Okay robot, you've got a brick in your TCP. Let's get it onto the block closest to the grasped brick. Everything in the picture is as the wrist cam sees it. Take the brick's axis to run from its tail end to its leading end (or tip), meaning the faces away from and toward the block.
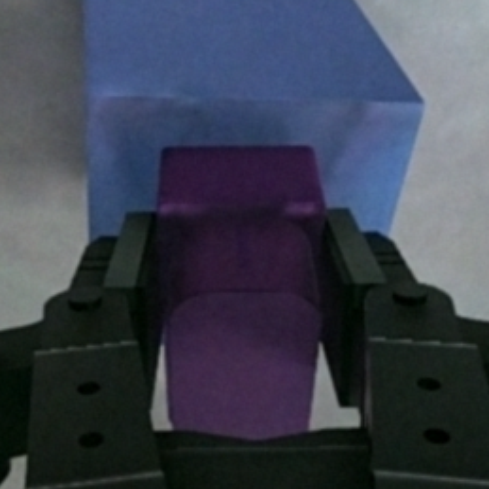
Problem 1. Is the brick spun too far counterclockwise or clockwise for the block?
Counterclockwise
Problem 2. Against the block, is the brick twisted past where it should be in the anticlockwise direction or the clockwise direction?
anticlockwise
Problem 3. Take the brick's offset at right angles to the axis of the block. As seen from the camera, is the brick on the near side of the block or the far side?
far
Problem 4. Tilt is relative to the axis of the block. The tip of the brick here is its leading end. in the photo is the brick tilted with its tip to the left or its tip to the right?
right
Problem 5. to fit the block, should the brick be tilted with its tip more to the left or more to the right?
left
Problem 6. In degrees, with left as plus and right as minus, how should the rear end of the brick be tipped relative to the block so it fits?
-7.1°
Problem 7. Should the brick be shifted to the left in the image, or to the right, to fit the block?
It should be shifted to the right.
